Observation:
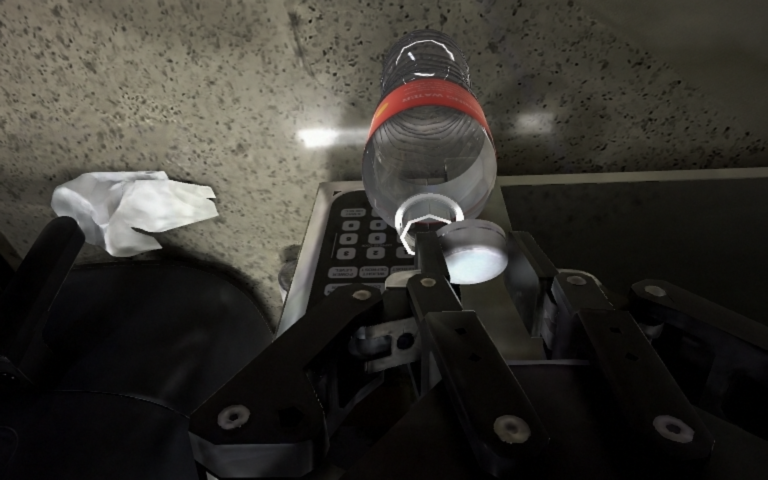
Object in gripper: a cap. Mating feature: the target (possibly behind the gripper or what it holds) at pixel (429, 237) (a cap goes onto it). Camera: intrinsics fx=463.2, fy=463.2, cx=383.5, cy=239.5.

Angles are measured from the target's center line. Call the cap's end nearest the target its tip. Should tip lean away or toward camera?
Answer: away

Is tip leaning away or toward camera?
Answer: toward

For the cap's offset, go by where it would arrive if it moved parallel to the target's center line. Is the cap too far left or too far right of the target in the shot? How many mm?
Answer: Right, 14 mm

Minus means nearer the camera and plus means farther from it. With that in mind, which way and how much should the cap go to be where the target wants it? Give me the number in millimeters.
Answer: +5 mm

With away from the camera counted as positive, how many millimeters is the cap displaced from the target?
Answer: -5 mm
